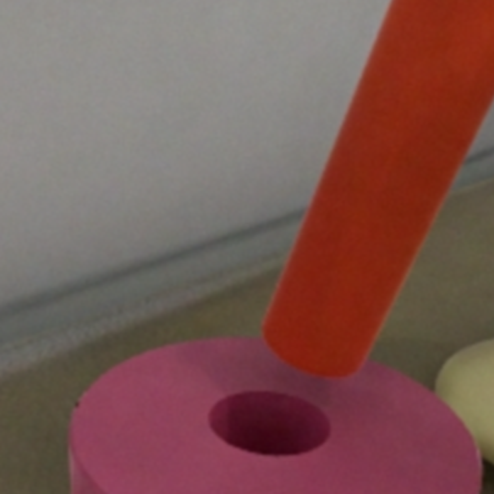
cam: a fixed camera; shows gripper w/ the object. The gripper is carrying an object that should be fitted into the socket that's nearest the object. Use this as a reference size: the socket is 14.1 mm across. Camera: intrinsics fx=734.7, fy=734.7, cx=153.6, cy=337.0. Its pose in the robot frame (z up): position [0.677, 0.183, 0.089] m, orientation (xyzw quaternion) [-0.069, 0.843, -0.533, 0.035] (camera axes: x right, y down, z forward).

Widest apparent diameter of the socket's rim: 123 px
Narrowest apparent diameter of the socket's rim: 63 px

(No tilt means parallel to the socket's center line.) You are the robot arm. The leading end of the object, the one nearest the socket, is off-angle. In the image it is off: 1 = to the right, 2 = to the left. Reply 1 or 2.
2

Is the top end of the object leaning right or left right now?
Right

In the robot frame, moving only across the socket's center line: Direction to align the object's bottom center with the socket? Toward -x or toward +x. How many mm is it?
4 mm +x

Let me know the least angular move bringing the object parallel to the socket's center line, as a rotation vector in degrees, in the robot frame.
[5, 14, 0]

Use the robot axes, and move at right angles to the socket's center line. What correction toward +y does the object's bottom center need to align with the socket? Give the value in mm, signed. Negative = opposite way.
6
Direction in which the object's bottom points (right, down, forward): [-0.25, 0.81, 0.53]
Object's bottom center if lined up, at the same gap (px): (274, 368)
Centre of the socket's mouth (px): (269, 421)

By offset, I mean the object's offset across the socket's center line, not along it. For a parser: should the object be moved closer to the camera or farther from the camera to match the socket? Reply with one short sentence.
It should be moved closer to the camera.

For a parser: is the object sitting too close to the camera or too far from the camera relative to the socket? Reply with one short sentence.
It is too far from the camera.
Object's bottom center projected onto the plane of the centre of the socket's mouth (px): (303, 400)

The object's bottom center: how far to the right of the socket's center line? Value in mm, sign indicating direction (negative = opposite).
4

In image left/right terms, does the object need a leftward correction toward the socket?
Yes

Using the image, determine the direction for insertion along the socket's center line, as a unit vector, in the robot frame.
[0.00, 0.00, -1.00]

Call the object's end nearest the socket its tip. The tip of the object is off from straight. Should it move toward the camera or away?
toward
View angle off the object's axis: 62°
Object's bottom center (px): (309, 349)
